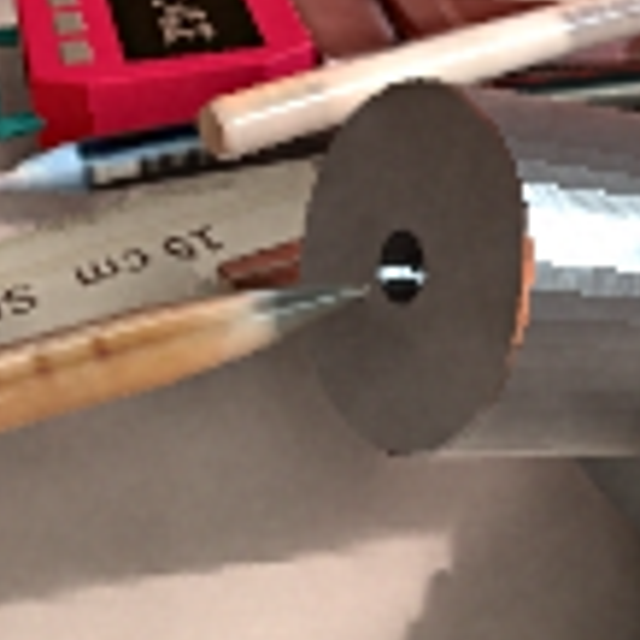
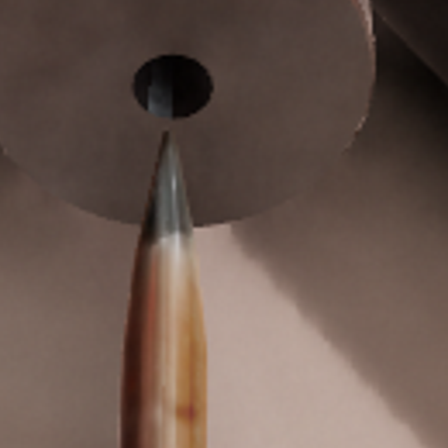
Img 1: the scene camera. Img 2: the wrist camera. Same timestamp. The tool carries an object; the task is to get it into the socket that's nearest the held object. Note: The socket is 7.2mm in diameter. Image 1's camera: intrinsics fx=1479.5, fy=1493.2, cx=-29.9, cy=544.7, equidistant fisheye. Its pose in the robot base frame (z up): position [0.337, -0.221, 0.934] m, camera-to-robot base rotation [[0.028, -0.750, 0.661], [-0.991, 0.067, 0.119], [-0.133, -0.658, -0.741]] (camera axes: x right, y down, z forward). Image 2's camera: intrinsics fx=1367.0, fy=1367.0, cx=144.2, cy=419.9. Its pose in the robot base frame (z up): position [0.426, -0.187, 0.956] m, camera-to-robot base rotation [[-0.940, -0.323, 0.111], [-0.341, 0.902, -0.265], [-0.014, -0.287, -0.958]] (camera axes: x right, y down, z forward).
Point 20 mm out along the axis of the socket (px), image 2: (167, 248)
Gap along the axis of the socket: 2.8 mm
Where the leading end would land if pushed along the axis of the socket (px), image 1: (389, 290)

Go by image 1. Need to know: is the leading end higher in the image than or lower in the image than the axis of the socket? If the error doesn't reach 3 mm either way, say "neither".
neither

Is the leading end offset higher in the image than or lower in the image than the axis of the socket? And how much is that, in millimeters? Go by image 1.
2.3 mm lower
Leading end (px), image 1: (365, 289)
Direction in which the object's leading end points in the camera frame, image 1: [0.95, -0.28, 0.12]
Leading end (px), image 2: (168, 133)
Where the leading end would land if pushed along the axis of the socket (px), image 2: (169, 112)
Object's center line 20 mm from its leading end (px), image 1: (172, 340)
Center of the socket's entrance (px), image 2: (172, 87)
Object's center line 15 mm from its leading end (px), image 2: (165, 285)

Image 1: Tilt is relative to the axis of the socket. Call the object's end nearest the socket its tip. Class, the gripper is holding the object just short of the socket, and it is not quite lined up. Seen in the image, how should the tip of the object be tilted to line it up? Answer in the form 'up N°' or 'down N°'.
down 15.6°

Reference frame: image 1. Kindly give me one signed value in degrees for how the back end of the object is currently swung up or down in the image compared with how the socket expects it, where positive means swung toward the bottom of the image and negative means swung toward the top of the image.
+15.6°
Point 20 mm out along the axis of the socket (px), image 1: (220, 257)

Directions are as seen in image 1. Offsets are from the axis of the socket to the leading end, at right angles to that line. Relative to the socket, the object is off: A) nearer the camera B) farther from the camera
B
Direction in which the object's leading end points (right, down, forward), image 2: [0.03, -0.95, 0.32]

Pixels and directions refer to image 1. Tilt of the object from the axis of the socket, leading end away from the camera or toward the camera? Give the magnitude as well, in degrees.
10.3 degrees toward
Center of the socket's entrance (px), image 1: (401, 267)
